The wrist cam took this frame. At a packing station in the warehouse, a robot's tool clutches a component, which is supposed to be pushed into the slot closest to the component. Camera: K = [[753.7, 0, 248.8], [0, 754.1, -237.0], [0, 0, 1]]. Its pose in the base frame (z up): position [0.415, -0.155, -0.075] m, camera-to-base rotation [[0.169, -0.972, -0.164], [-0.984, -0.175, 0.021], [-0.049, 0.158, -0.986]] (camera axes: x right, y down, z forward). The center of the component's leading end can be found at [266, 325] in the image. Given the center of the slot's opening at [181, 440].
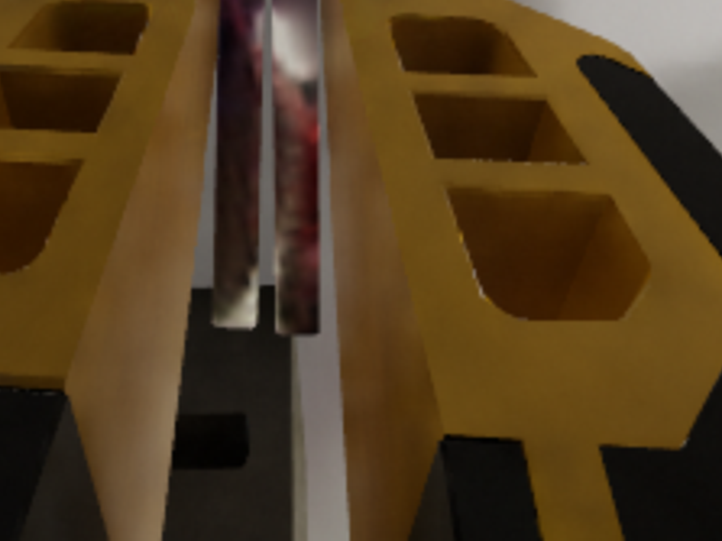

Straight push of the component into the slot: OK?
No. Tilt the component's back end 5.3° left and 3.9° towards the camera, pivoting on its leading end. Move the component 13 mm left. Then guide it straight in.

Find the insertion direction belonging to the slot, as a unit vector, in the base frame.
[-0.97, -0.25, 0.00]

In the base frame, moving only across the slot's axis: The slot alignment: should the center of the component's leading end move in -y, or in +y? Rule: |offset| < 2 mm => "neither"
+y

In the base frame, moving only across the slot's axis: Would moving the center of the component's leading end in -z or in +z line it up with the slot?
+z

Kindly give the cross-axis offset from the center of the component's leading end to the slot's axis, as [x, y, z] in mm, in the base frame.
[-3.1, 12.3, 2.1]

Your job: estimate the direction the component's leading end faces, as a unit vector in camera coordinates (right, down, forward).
[0.00, 1.00, 0.07]

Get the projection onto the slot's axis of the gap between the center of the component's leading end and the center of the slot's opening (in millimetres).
16

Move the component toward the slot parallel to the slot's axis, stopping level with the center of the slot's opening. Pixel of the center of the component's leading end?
[274, 423]
